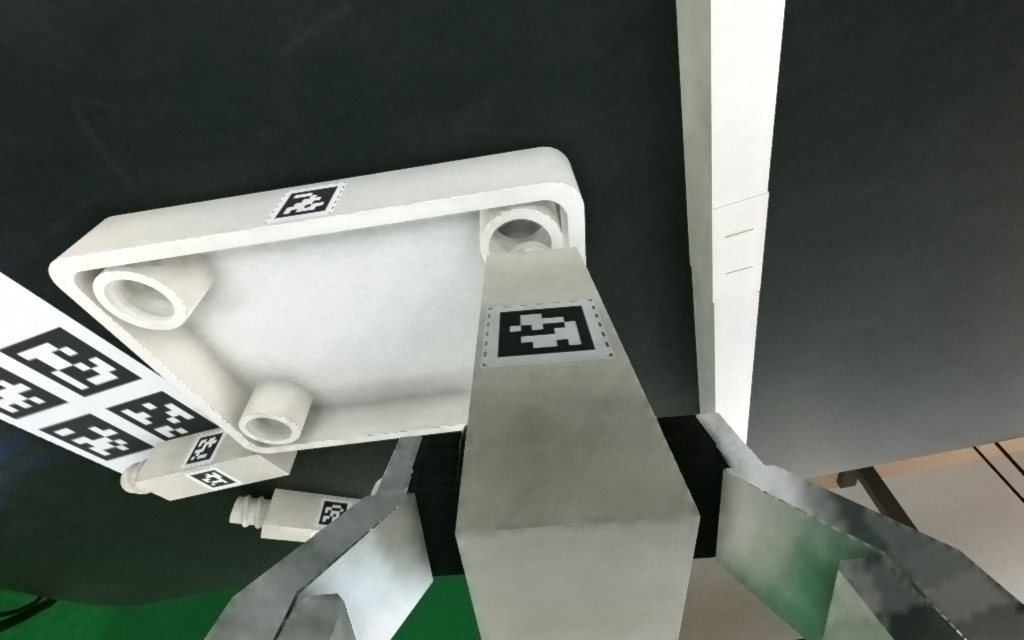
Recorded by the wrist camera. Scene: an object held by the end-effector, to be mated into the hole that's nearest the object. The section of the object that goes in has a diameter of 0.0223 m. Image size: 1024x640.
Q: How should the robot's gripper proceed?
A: Swing the object's back end 15° further from the camera, pivoting on its leading end. Move the object 3.2 mm to the left and 7.5 mm nearer to the camera. Then push it straight in.
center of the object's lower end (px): [530, 264]
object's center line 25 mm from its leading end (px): [534, 291]
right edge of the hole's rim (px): [551, 242]
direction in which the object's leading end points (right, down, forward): [-0.01, -0.48, 0.88]
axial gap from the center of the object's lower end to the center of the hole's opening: 2.5 mm
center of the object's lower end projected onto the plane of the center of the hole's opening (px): [530, 261]
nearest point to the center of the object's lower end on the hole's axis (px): [520, 250]
